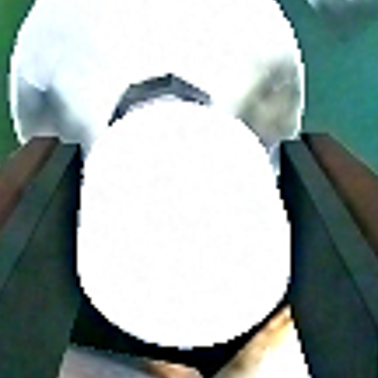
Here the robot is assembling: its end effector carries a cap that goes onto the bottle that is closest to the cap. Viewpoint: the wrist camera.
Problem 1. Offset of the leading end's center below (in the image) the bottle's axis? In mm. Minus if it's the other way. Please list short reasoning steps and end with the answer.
Leading end at (177, 191), bottle at (164, 148)
Gap along the axis ≈ 36.3 mm
Pushed straight on, it lands at (175, 133)
Its miss has a component of 14.0 px up in the image
Scale that way ≈ 5.15 px/mm
Offset = 14.0 / 5.15 = 2.7 mm
=> -2.7
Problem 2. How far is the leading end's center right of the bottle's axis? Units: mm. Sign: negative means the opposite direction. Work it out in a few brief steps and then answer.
Leading end at (177, 191), bottle at (164, 148)
Gap along the axis ≈ 36.3 mm
Pushed straight on, it lands at (175, 133)
Its miss has a component of 11.8 px right
Scale that way ≈ 5.27 px/mm
Offset = 11.8 / 5.27 = 2.2 mm
=> 2.2
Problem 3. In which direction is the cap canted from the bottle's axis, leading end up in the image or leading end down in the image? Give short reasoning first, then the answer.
Leading end at (177, 191)
10 mm back along its center line: (178, 228)
If it were straight, that would be at (178, 213)
The difference has a component of 15.0 px down in the image
At about 7.0 px/mm, that's 15.0 / 7.0 = 2.1 mm
Its rear end leans asin(2.1 / 10) = 12° that way, so its leading end points up in the image
=> up
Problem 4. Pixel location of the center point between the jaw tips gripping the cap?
(182, 210)
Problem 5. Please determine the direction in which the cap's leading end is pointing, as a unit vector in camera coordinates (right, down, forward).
[-0.02, -0.54, 0.84]
